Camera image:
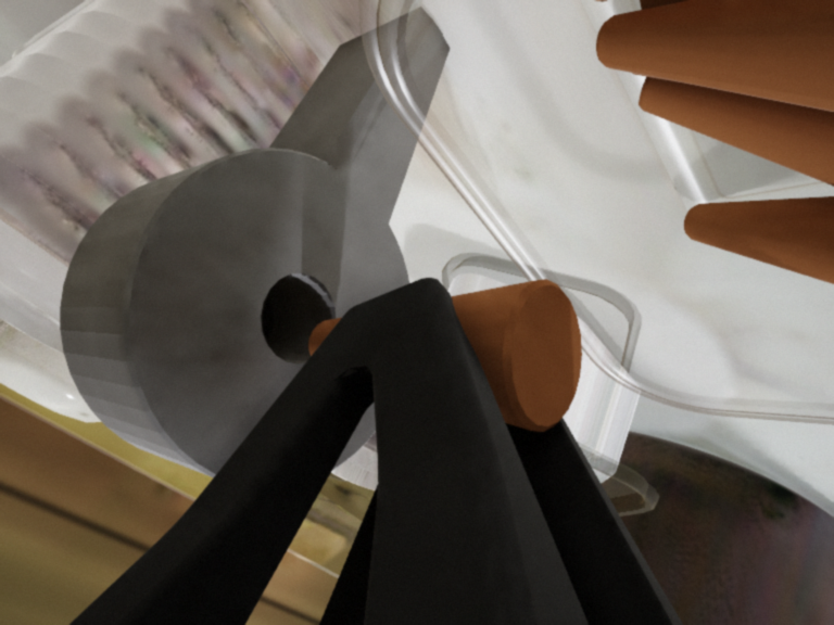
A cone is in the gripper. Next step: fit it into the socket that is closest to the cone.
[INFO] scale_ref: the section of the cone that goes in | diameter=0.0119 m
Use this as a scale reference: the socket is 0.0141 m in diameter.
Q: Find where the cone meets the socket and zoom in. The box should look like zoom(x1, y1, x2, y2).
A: zoom(220, 170, 590, 540)
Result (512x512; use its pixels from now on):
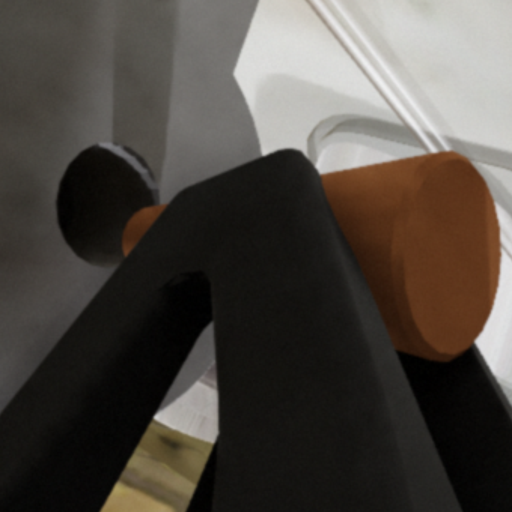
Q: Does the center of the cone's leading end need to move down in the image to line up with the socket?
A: no
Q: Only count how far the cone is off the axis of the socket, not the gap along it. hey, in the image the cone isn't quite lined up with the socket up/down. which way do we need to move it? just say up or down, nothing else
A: up
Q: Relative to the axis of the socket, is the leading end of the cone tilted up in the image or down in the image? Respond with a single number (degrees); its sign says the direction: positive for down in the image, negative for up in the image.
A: 1
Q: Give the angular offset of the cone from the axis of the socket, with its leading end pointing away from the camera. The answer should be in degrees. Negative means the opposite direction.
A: -1
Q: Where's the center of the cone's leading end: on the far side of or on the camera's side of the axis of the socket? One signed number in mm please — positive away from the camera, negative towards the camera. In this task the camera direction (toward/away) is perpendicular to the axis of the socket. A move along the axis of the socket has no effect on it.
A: 3.3
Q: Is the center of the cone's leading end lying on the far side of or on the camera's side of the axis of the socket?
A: far side
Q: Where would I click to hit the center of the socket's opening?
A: x=111, y=205
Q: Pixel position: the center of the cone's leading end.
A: x=143, y=240
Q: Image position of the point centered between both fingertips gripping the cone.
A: x=302, y=219
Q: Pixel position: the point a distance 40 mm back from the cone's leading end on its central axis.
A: x=456, y=256
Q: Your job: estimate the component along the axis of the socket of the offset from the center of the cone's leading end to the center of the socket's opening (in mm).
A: 1.9 mm
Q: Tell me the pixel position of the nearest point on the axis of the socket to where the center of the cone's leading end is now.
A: x=121, y=205
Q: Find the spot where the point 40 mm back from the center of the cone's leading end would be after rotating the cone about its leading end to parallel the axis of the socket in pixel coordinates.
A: x=453, y=260
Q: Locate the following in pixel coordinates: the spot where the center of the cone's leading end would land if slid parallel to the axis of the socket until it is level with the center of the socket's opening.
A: x=133, y=240
